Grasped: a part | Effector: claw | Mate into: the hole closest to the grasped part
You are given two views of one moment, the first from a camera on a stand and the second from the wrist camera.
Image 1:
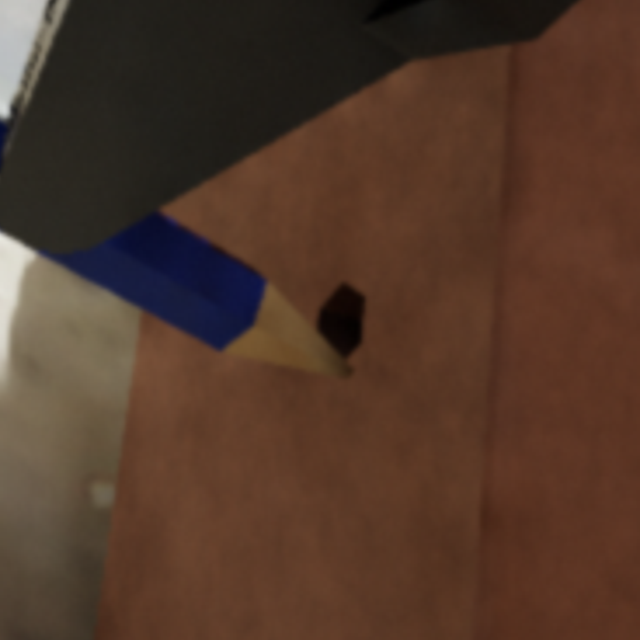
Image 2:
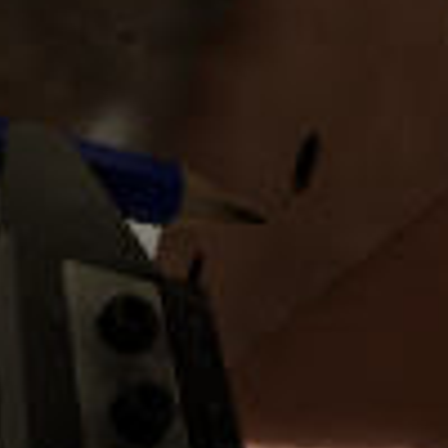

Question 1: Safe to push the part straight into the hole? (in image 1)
No. Swing the part's back end 14.1° down in the image and 5.8° away from the camera, pivoting on its leading end. Shift the part 4.1 mm up in the image and 7.3 mm away from the camera. Then guide it straight in.
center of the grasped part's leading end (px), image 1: (349, 372)
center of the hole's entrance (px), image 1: (339, 325)
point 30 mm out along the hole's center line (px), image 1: (45, 255)
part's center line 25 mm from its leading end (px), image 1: (123, 244)
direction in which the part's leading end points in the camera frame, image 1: [0.79, 0.43, 0.44]
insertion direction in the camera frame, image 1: [0.91, 0.20, 0.36]
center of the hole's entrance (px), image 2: (305, 163)
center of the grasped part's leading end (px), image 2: (263, 219)
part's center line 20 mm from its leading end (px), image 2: (121, 184)
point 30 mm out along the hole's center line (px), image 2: (75, 91)
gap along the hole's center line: 2.4 mm
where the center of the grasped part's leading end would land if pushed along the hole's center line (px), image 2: (281, 224)
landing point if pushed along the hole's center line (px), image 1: (371, 377)
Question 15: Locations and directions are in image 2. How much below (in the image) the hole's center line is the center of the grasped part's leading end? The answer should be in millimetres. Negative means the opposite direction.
8.0
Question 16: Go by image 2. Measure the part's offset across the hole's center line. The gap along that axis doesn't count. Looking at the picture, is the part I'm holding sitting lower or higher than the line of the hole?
lower
